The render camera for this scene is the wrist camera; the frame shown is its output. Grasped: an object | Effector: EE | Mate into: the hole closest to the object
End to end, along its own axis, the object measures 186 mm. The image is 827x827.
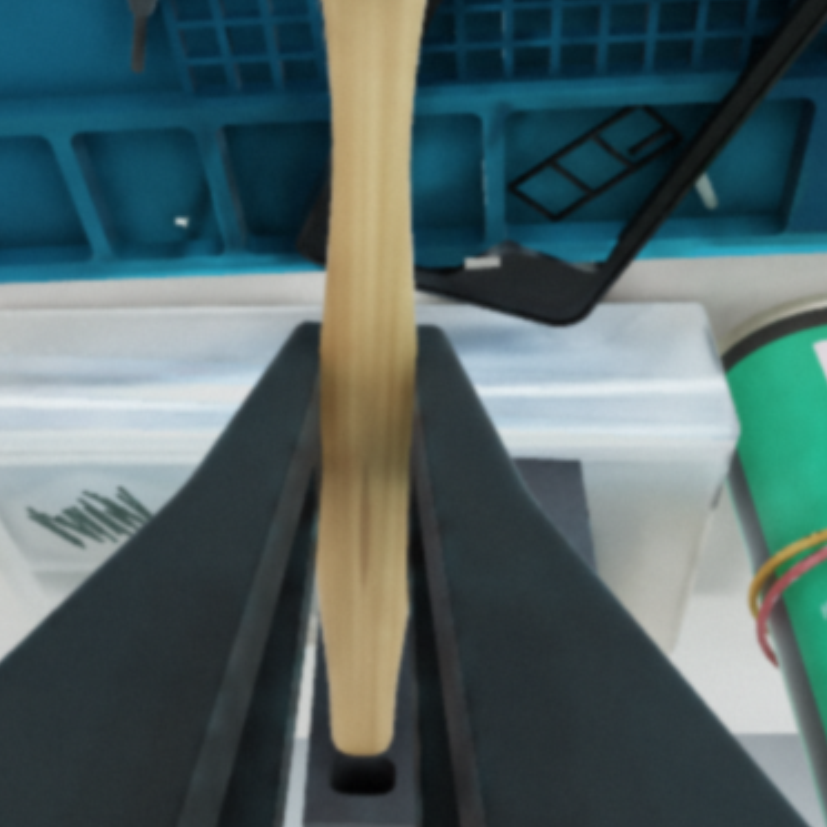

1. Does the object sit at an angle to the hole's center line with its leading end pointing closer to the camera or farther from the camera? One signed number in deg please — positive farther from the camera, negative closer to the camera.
-1

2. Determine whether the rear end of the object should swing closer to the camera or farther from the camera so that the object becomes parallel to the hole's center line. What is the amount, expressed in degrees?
1° closer

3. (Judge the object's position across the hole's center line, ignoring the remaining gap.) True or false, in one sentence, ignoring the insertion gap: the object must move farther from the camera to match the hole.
False, it must not move farther from the camera.

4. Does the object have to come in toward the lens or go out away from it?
in

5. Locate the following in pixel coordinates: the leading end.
(361, 746)

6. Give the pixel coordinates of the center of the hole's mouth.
(362, 775)

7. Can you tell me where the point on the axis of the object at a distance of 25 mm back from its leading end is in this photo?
(363, 683)

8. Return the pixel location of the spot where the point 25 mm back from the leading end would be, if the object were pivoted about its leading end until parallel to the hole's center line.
(365, 686)

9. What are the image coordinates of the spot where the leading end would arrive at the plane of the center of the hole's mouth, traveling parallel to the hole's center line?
(361, 759)
